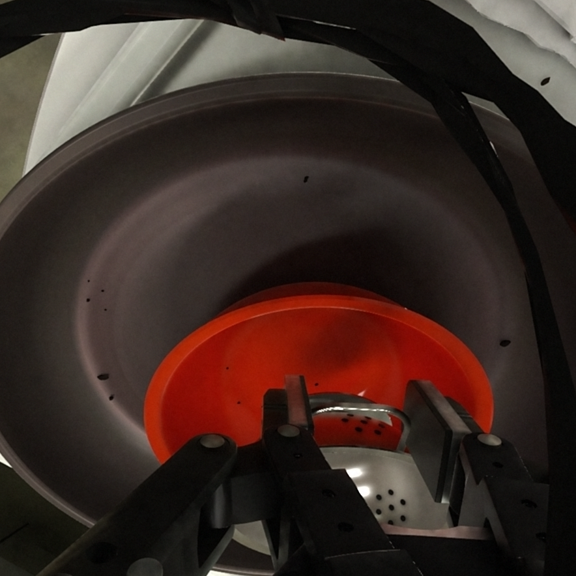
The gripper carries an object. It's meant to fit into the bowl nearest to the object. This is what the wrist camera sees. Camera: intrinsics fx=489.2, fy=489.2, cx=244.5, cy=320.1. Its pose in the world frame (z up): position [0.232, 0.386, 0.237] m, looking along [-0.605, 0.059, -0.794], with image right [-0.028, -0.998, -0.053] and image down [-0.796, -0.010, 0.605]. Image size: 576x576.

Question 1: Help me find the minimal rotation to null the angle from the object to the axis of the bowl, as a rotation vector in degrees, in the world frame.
[0, 6, 0]
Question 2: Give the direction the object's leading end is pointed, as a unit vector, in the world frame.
[0.11, 0.00, -0.99]
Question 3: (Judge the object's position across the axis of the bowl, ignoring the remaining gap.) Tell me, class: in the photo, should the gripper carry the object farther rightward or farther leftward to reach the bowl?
It should carry it farther leftward.
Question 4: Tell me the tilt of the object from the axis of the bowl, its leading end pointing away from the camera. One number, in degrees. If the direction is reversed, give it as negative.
-6
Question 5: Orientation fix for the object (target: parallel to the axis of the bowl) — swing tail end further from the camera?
no
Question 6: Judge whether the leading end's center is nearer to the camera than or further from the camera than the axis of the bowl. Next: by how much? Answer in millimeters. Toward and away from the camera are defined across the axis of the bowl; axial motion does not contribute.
8 mm nearer
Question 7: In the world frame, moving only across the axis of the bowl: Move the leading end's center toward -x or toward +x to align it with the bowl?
-x
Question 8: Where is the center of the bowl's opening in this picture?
(313,436)
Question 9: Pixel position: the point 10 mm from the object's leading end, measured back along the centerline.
(330,449)
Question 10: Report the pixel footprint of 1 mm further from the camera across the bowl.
1.4
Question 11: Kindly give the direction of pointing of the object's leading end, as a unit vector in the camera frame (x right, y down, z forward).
[0.05, -0.69, 0.72]
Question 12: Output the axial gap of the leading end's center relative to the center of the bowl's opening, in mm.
3
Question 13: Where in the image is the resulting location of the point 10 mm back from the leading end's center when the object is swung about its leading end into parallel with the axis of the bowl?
(330,447)
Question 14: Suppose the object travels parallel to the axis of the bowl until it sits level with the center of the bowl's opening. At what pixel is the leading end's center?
(327,424)
